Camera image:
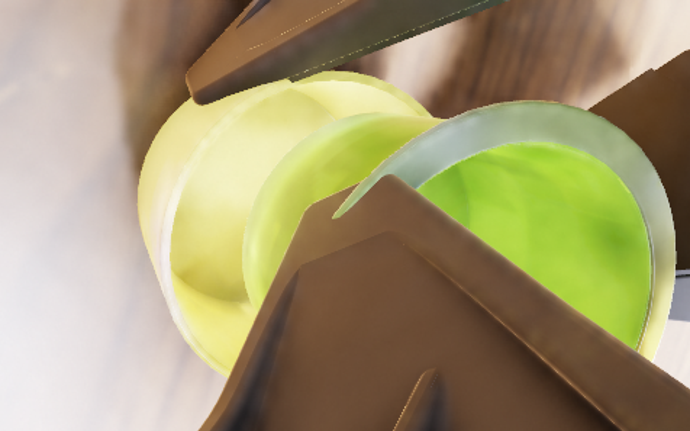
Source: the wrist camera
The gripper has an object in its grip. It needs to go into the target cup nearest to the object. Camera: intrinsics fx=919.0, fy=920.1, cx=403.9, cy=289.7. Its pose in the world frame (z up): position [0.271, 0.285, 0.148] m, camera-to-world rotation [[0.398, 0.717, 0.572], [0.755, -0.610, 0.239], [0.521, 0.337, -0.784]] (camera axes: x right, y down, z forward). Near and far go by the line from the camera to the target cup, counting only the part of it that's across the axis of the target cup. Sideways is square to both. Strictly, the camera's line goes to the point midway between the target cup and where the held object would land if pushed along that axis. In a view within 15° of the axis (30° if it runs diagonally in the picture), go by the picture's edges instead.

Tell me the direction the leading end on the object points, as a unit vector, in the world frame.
[-0.02, 0.04, -1.00]

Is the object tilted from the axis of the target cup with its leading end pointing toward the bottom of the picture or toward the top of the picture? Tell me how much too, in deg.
Up, 2 deg

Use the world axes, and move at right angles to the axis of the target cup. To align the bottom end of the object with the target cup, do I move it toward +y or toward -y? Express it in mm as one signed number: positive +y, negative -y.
-3.5

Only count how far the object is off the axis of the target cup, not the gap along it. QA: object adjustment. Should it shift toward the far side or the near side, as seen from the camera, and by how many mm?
Near side, 1.2 mm

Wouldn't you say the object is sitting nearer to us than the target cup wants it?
No

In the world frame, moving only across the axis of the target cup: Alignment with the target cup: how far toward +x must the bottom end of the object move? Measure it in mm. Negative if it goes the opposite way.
+0.2

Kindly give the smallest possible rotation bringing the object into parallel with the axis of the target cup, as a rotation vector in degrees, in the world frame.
[-2, -1, 0]

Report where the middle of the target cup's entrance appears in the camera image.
(325,241)

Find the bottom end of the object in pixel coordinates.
(364,240)

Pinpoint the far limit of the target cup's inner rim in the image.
(429,305)

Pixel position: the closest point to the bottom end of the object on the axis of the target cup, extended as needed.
(346,255)

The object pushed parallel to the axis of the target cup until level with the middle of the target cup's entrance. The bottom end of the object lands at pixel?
(342,227)
